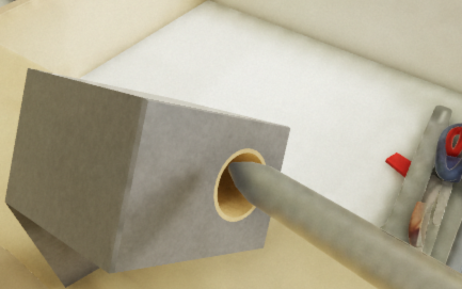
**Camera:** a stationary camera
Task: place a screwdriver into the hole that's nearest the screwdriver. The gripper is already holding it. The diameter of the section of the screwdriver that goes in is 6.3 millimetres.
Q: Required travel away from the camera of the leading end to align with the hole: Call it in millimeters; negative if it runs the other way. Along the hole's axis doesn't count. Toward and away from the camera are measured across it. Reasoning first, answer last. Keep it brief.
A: Leading end at (231, 166), hole at (242, 185)
Gap along the axis ≈ 4.7 mm
Pushed straight in, it lands at (211, 159)
Its miss has a component of 37.4 px towards the camera
Scale that way ≈ 3.92 px/mm
Offset = 37.4 / 3.92 = 9.5 mm
=> 9.5

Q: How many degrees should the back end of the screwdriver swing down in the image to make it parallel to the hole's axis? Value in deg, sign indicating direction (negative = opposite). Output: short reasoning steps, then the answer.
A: Leading end at (231, 166)
30 mm back along its center line: (385, 260)
If it were straight, that would be at (408, 227)
The difference has a component of 38.1 px down in the image
At about 8.54 px/mm, that's 38.1 / 8.54 = 4.5 mm
Its back end leans asin(4.5 / 30) = 9° that way, so its leading end points up in the image
=> -9

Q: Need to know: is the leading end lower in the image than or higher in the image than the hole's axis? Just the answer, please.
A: higher

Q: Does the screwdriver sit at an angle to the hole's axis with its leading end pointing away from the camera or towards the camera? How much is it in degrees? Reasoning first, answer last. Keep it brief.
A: If it were straight, the screwdriver would be seen about 48° from end-on
It's seen about 43° from end-on
Its back end leans 48 - 43 = 5° towards the camera, so its leading end points away from the camera
=> away, 5°

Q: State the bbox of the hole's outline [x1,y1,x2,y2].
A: [217, 152, 264, 217]

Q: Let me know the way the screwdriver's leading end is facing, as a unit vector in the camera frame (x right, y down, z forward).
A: [-0.68, -0.35, 0.65]

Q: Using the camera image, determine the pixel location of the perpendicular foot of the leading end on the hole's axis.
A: (261, 192)
